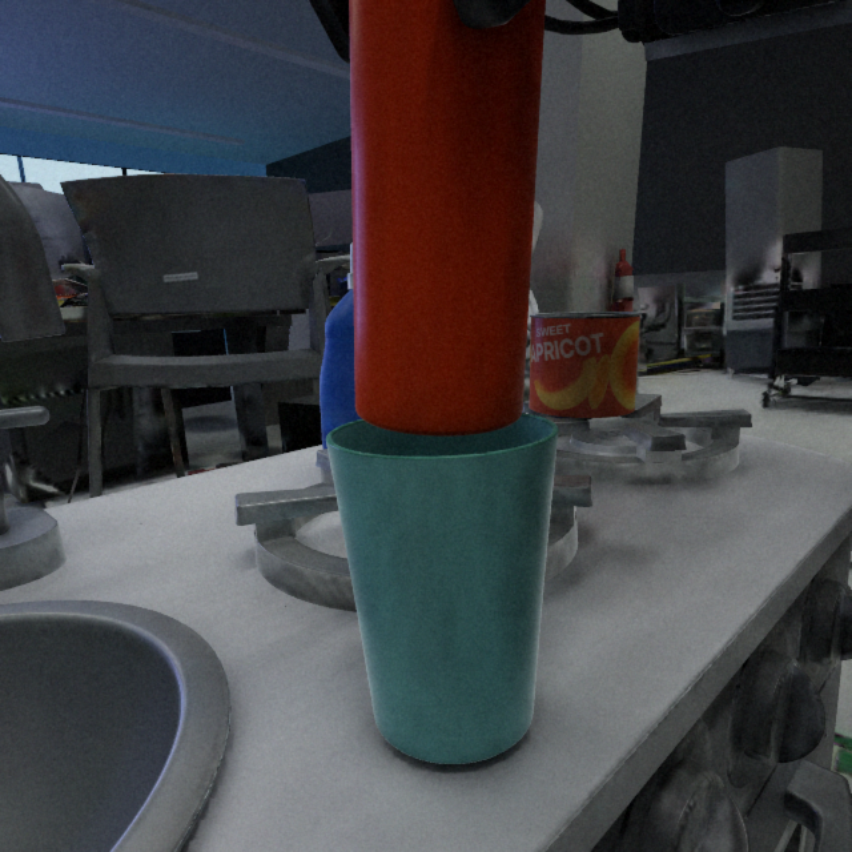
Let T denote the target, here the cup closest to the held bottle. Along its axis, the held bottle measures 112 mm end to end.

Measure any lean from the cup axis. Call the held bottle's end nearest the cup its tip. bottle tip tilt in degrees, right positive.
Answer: -3
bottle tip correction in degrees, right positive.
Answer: 3
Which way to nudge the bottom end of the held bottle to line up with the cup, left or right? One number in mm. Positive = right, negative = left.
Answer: 0.4
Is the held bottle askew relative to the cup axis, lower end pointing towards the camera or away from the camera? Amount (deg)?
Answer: away, 6°
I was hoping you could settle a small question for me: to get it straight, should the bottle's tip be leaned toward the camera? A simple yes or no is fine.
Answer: Yes
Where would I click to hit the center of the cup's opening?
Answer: [441, 428]
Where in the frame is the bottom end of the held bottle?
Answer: [438, 412]
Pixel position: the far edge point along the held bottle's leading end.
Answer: [438, 391]
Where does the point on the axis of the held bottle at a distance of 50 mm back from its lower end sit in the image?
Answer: [443, 154]
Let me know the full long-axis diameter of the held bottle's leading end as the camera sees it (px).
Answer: 167 px
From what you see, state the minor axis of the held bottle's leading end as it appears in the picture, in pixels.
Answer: 46 px
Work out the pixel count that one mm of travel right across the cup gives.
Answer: 4.7
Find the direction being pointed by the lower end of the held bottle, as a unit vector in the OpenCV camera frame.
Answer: [-0.01, 0.95, 0.30]
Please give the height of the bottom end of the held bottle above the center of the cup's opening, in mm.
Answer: 3.7 mm
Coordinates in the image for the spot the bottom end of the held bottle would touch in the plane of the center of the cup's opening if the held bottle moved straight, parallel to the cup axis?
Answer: [439, 429]
